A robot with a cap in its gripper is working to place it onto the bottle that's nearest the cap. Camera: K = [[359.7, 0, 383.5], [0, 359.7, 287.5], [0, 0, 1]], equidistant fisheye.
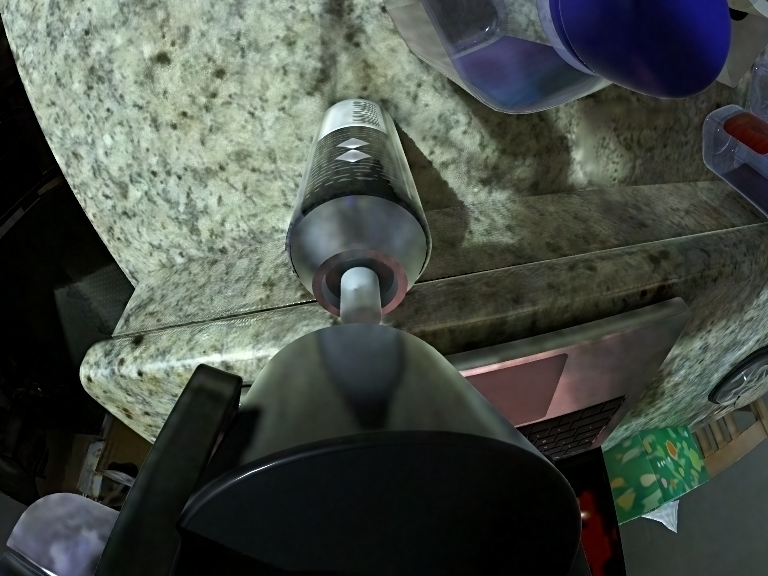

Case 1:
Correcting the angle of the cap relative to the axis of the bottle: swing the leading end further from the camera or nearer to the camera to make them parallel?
nearer

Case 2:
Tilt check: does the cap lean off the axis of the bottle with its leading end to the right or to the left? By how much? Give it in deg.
left, 3°
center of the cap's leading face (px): (358, 434)
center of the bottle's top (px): (361, 321)
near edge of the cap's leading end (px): (348, 323)
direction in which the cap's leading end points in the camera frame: [-0.13, -0.10, 0.99]
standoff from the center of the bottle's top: 34.6 mm
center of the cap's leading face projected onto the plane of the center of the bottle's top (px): (354, 320)
